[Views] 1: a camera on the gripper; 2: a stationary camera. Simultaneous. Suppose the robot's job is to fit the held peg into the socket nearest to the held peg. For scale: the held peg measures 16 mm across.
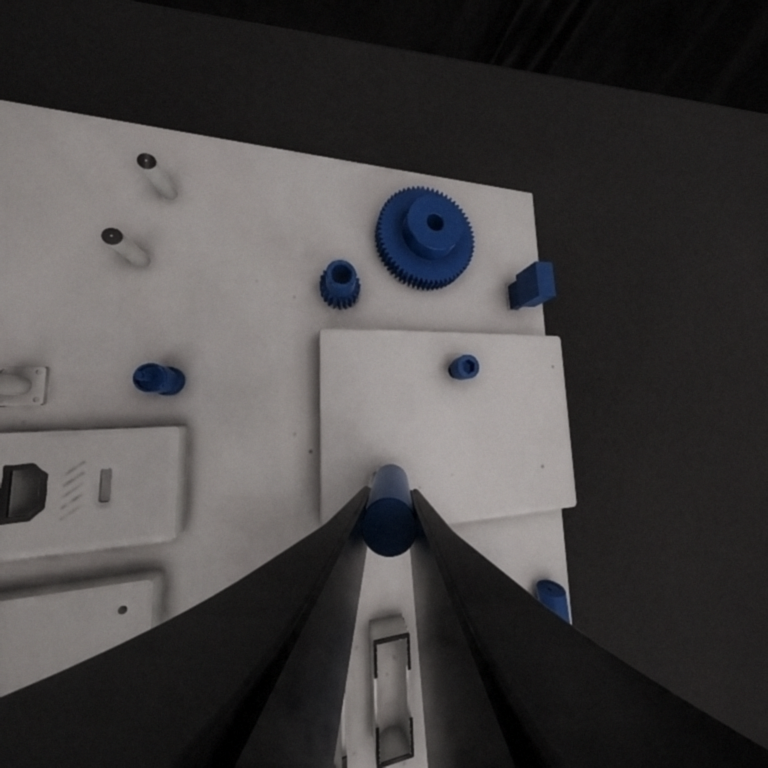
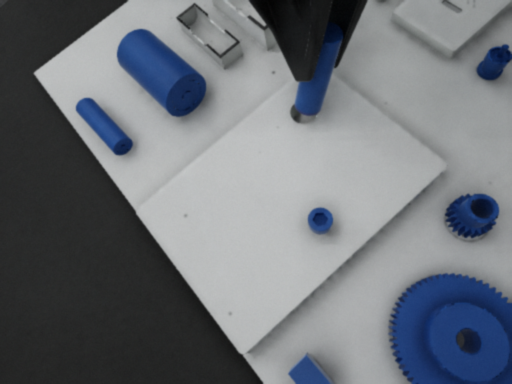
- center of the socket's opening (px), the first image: (384, 484)
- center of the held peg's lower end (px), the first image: (391, 481)
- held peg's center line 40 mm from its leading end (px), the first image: (389, 514)
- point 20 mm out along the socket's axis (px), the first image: (394, 496)
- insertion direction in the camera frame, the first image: [-0.21, 0.10, 0.97]
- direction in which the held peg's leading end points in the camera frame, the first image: [0.04, 0.11, 0.99]
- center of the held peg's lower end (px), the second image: (307, 105)
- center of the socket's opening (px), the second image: (303, 111)
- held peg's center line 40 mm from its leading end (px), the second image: (322, 49)
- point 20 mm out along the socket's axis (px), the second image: (302, 92)
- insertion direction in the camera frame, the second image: [0.16, 0.33, 0.93]
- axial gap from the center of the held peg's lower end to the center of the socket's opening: 12 mm
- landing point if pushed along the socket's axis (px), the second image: (308, 116)
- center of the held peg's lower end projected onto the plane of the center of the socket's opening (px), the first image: (385, 475)
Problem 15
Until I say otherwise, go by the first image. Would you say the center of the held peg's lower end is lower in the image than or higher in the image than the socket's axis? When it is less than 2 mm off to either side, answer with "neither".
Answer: higher
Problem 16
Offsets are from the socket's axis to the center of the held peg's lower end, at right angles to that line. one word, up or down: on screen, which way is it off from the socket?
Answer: up
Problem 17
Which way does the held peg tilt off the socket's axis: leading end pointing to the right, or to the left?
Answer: right
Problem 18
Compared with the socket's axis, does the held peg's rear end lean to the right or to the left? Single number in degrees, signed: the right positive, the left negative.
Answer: -14.5
